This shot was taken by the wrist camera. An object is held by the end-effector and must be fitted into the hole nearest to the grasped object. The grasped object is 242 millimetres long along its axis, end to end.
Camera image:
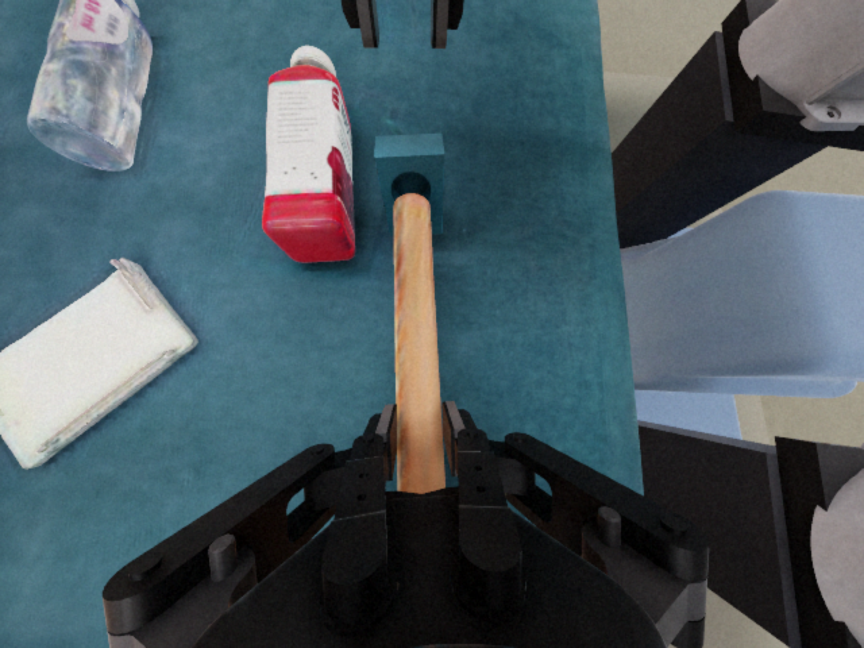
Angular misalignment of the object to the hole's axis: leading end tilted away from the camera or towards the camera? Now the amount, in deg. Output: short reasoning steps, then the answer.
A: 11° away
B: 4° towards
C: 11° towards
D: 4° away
If it were straight, the object would be seen about 39° from end-on
It's seen about 50° from end-on
Its back end leans 50 - 39 = 11° away from the camera, so its leading end points towards the camera
=> C
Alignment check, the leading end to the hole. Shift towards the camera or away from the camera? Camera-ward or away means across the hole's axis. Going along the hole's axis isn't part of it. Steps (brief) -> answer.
Leading end at [411, 205], hole at [411, 191]
Gap along the axis ≈ 13.4 mm
Pushed straight in, it lands at [411, 193]
Its miss has a component of 2.1 px away from the camera
Scale that way ≈ 1.21 px/mm
Offset = 2.1 / 1.21 = 1.7 mm
=> Towards
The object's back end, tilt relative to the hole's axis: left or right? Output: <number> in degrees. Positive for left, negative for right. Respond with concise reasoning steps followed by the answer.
Leading end at [411, 205]
50 mm back along its center line: [414, 268]
If it were straight, that would be at [413, 259]
The difference has a component of 0.0 px right
At about 1.54 px/mm, that's 0.0 / 1.54 = 0.0 mm
Its back end leans asin(0.0 / 50) = 0° that way
=> 0
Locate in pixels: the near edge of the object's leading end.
[411, 192]
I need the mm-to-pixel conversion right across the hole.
1.4
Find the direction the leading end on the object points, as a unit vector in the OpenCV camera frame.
[-0.05, -0.96, 0.27]
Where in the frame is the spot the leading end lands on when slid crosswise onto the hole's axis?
[411, 203]
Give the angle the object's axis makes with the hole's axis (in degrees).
12
